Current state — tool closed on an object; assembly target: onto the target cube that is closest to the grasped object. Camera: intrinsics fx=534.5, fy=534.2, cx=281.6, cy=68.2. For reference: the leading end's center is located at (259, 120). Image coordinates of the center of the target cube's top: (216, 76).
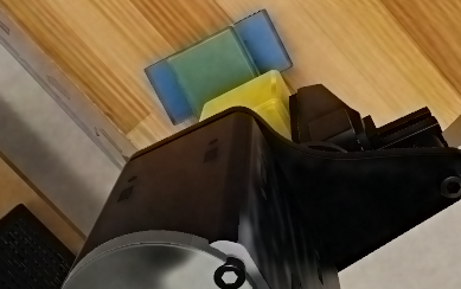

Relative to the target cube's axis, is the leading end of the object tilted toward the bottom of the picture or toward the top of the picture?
Up

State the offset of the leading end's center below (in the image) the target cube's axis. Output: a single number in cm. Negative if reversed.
1.36

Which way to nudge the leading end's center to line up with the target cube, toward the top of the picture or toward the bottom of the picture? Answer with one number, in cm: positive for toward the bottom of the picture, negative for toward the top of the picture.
-1.36
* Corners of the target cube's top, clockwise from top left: (163, 58), (231, 24), (267, 93), (201, 127)
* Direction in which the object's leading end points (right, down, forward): [-0.02, -0.31, 0.95]

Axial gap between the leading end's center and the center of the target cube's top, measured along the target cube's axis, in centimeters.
Hard to tell when looking along the axis: about 1.10 to 3.30 cm. A side view would help.
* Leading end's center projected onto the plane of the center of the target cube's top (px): (258, 110)
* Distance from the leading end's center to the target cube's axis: 2.12 cm
